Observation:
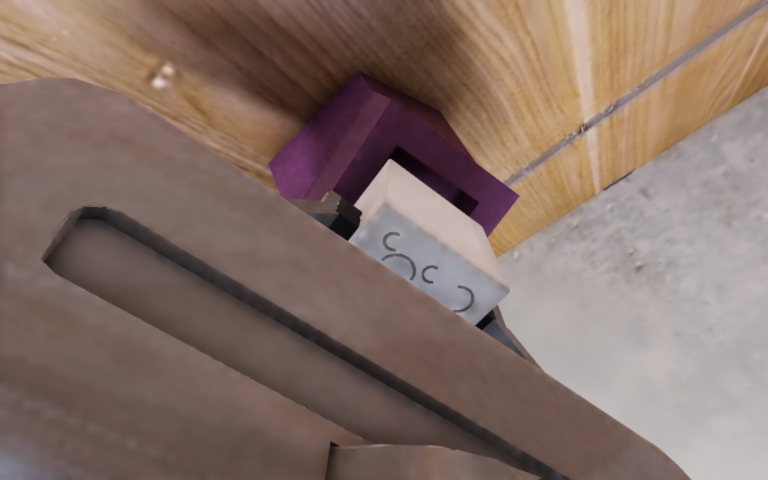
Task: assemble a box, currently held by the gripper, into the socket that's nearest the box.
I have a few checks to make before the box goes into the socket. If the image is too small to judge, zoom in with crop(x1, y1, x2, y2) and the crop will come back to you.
crop(220, 40, 550, 370)
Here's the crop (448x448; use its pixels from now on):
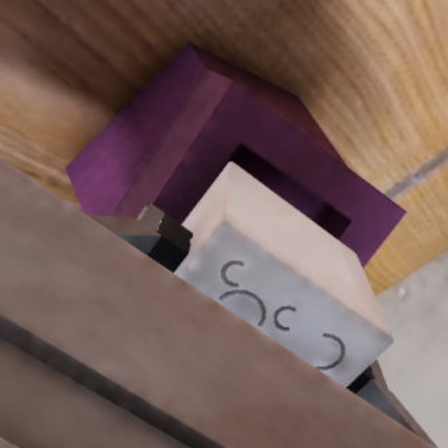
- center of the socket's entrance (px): (254, 246)
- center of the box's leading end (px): (246, 266)
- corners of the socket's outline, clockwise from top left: (239, 142), (352, 220), (267, 334), (150, 274)
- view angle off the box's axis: 25°
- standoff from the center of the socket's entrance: 1.65 cm
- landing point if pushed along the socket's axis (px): (232, 247)
